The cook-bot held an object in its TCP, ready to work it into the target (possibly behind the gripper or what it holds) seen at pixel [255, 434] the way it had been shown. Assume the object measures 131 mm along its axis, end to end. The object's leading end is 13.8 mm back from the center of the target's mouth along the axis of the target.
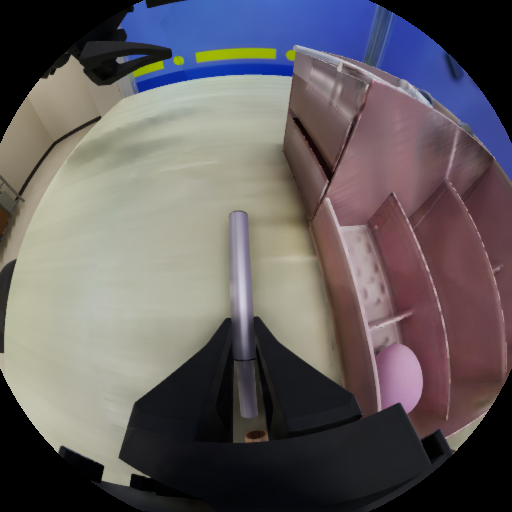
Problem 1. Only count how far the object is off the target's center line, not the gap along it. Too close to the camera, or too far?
Too far.
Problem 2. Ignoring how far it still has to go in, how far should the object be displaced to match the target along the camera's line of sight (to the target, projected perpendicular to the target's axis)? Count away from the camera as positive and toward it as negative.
-3 mm
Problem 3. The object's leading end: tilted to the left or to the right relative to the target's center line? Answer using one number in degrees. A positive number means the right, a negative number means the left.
-4
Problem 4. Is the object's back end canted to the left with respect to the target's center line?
No
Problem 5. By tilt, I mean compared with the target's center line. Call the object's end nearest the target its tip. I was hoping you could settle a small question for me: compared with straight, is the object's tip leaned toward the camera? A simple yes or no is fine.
No
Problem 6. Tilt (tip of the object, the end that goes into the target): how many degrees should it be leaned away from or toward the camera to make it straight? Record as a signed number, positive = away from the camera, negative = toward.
-4°
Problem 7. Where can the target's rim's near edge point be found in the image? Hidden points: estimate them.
(256, 438)
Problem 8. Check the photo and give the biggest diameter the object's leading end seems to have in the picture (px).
17
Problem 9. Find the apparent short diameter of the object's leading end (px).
7
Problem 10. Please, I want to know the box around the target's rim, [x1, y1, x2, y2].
[246, 430, 265, 438]
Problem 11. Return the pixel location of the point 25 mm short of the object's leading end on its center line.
(246, 378)
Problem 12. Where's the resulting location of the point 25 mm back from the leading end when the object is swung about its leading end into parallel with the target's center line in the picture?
(243, 377)
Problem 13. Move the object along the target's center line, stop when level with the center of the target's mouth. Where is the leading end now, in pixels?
(252, 432)
